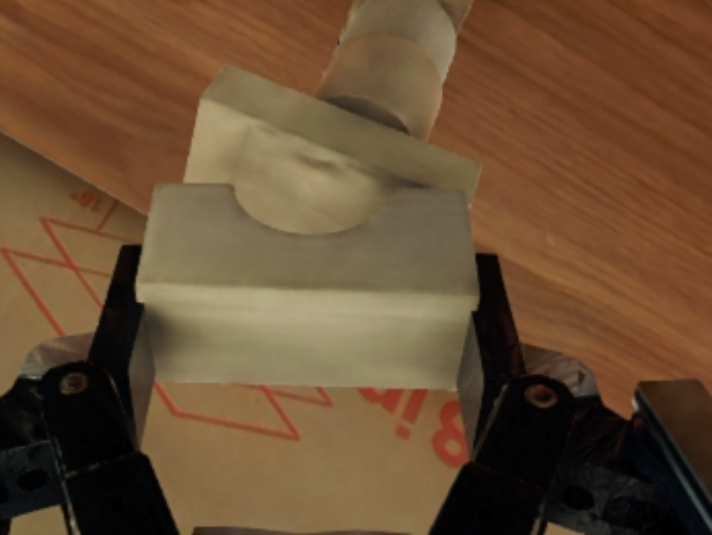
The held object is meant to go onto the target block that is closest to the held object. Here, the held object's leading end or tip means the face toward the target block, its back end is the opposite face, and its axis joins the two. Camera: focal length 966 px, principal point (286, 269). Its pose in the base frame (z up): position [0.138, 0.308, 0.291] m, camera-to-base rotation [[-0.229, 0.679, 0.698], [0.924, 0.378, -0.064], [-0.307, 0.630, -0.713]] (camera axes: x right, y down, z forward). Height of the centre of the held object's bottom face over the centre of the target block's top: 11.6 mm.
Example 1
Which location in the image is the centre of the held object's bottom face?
(309, 235)
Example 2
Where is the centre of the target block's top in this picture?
(317, 200)
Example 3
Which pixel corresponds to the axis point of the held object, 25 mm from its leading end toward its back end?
(306, 328)
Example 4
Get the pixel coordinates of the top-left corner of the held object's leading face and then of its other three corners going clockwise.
(154, 179), (467, 187), (449, 285), (167, 277)
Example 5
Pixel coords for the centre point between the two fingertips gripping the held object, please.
(307, 273)
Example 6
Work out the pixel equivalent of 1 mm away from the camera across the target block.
3.6
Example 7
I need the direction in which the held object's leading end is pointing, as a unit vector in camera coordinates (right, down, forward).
[0.04, -0.73, 0.69]
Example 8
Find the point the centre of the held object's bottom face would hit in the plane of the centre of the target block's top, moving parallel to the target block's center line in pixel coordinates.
(324, 202)
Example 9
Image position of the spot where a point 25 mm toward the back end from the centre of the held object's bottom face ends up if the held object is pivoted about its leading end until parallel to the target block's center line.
(270, 315)
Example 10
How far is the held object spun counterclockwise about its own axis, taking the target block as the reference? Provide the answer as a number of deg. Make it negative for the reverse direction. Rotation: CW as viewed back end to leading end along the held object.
13
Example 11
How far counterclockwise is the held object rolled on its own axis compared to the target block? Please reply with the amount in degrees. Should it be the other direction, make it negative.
13
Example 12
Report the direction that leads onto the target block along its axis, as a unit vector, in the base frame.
[0.00, 0.00, -1.00]
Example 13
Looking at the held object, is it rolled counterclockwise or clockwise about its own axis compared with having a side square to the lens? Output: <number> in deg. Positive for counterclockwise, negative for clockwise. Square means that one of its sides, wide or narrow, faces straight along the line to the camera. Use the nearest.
0
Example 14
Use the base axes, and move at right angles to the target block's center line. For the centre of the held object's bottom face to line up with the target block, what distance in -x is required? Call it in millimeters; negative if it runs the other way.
-0.3
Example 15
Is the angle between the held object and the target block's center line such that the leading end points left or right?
Left
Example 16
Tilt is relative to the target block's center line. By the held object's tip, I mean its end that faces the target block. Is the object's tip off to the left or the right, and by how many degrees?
The left, 16°
